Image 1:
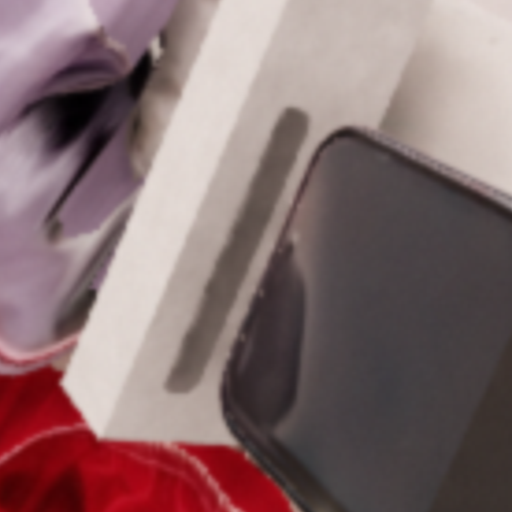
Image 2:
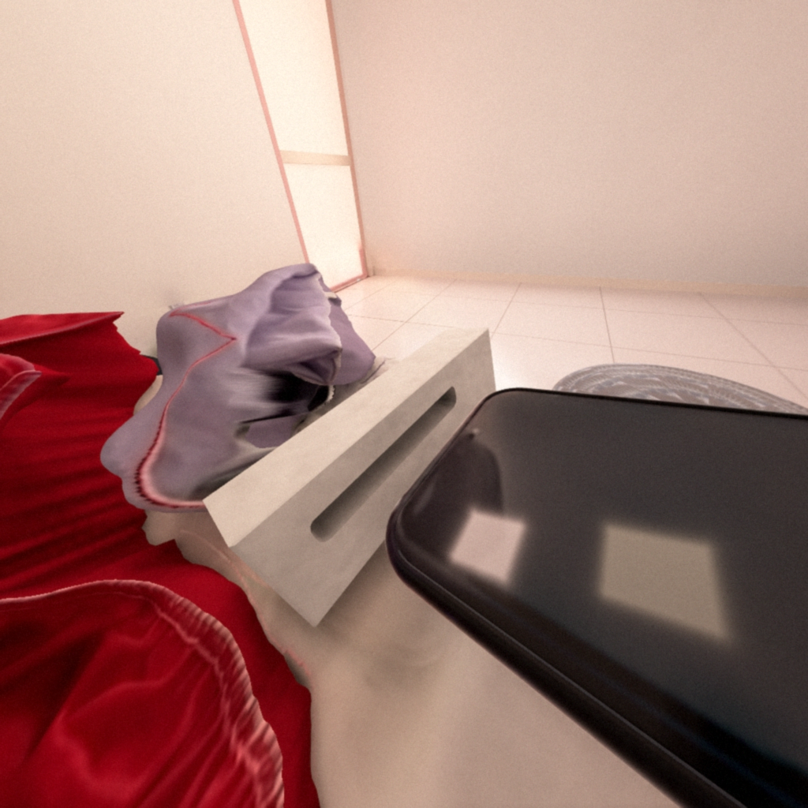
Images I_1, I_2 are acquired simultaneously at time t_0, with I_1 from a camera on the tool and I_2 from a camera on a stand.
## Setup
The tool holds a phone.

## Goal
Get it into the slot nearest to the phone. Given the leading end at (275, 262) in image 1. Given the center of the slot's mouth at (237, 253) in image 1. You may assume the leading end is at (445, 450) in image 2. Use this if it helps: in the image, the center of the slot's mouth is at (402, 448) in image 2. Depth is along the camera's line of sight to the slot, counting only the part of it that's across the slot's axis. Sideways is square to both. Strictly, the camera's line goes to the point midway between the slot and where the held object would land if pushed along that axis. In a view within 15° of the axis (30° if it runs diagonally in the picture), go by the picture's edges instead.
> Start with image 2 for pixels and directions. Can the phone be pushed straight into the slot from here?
No. Shift the phone 4.3 mm toward the bottom of the picture and 2.5 mm toward the viewer. Then slide it straight in.
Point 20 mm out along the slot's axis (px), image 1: (276, 285)
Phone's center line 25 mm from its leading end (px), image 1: (331, 305)
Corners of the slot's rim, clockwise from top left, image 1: (284, 103), (315, 115), (194, 395), (160, 392)
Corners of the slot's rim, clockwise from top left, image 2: (306, 527), (453, 384), (457, 402), (322, 547)
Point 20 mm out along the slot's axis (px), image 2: (445, 463)
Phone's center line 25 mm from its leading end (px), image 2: (517, 472)
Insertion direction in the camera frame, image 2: [-0.74, -0.14, 0.66]
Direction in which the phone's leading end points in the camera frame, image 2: [-0.74, -0.14, 0.65]
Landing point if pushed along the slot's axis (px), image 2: (409, 439)
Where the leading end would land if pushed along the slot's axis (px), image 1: (242, 236)
